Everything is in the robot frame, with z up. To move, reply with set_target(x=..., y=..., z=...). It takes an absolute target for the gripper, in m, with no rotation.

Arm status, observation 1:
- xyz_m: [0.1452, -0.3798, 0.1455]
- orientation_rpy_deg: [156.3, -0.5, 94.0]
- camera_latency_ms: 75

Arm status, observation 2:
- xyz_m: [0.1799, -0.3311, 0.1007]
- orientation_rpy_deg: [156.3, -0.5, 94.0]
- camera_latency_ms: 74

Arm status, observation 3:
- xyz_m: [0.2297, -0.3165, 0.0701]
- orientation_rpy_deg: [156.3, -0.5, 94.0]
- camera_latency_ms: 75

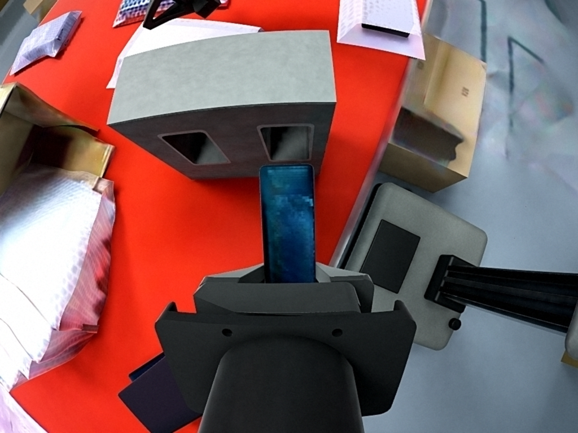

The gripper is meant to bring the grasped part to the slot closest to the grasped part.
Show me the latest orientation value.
[156.3, -0.5, 94.0]
